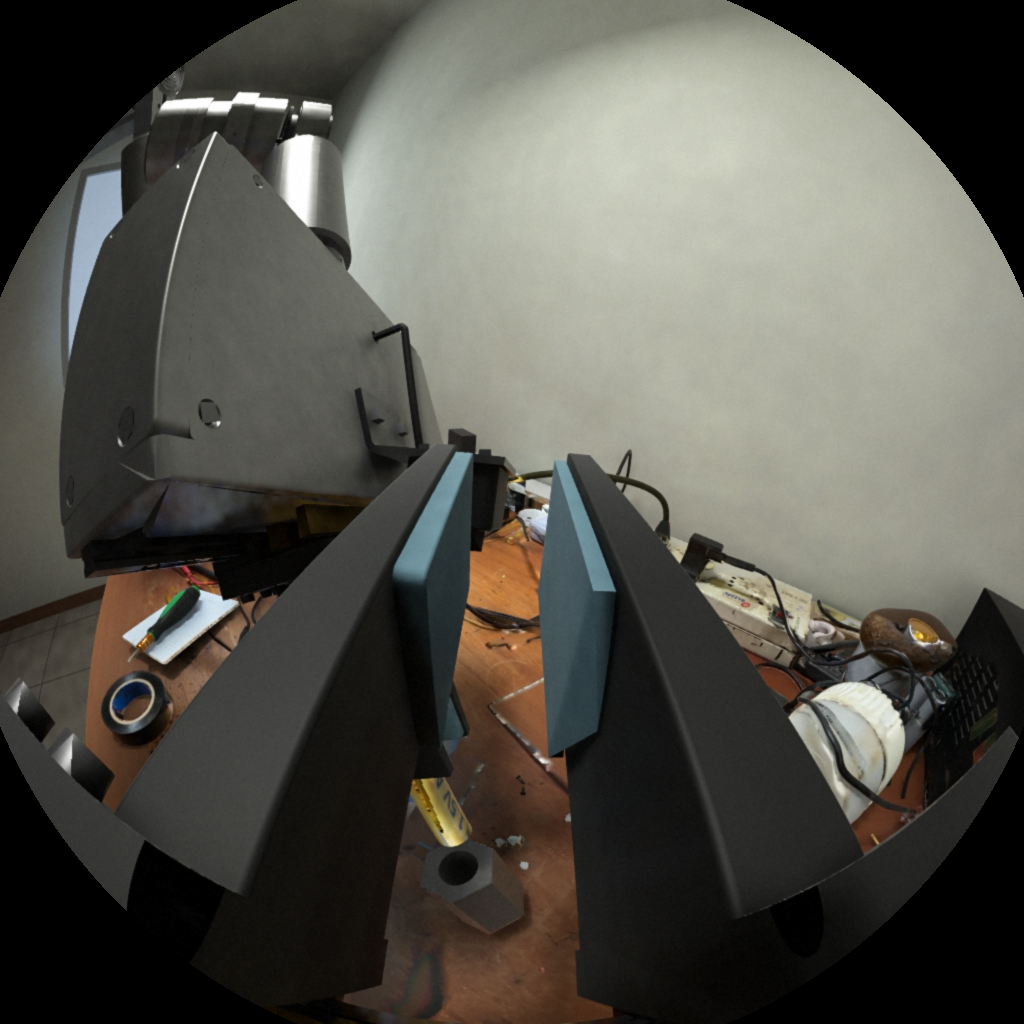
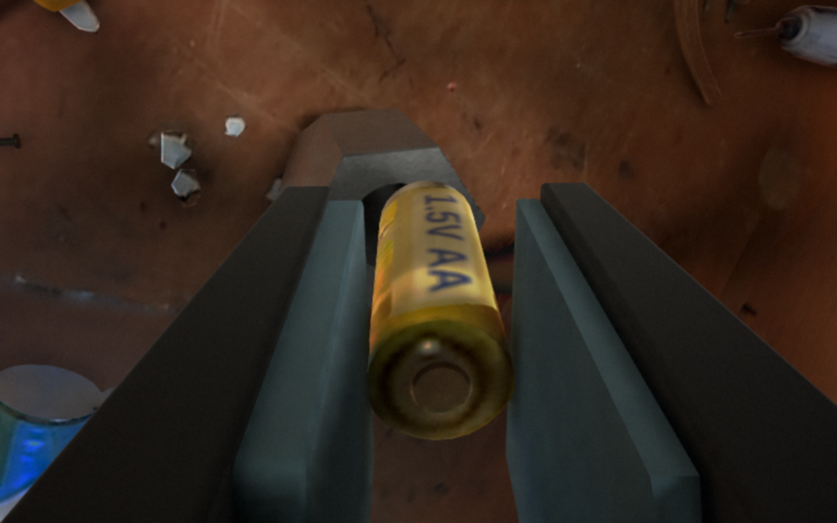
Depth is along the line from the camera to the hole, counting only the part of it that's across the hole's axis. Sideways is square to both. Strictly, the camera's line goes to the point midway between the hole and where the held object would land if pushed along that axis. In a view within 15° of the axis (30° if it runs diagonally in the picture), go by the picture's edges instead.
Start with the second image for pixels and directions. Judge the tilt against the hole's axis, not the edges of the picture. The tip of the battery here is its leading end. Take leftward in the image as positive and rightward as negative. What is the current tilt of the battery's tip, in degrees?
-10°
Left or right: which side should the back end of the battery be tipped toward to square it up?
Right
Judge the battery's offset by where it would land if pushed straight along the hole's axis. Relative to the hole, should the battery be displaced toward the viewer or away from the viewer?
Away from the viewer
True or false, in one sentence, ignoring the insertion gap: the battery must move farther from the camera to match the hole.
True, it must move farther from the camera.
